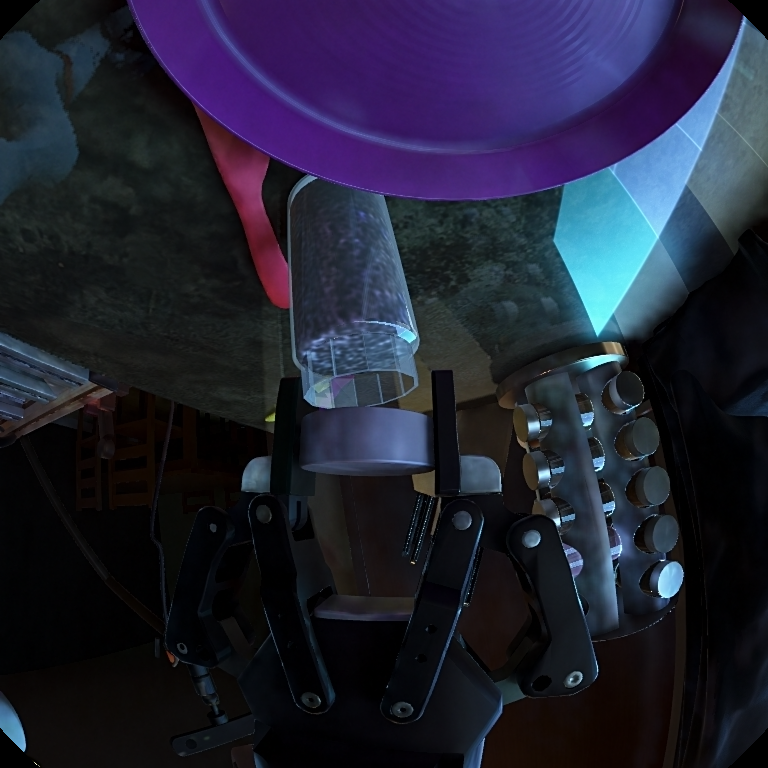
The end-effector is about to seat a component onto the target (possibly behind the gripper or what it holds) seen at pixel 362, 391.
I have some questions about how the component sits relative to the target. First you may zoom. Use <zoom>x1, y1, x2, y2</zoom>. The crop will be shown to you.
<zoom>270, 310, 490, 530</zoom>
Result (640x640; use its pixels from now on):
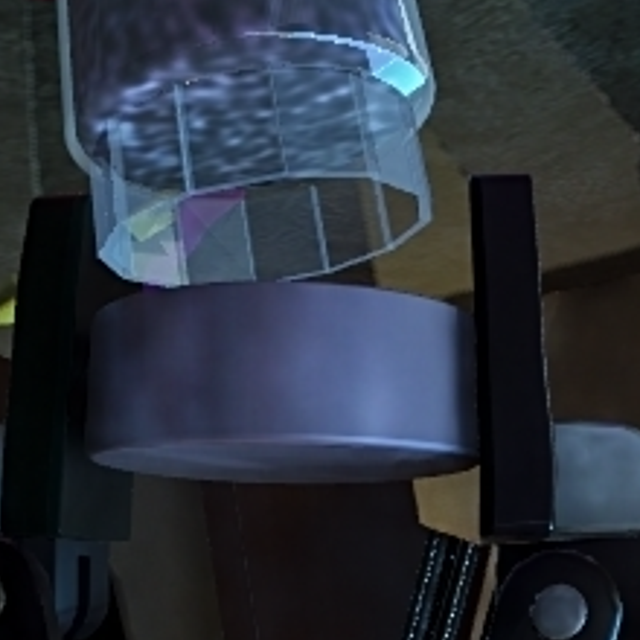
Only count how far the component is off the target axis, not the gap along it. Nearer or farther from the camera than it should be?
farther
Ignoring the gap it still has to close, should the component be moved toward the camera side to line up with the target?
Yes
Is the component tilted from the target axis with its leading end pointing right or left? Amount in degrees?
10° right
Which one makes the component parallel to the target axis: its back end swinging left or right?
Right
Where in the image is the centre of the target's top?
(268, 238)
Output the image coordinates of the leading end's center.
(286, 332)
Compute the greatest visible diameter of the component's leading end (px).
388
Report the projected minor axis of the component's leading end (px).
90
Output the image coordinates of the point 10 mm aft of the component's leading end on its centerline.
(285, 422)
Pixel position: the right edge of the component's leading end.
(478, 333)
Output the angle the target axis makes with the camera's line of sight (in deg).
72
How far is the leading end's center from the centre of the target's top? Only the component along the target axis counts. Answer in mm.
9.6 mm
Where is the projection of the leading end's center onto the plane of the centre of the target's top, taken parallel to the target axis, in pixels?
(273, 251)
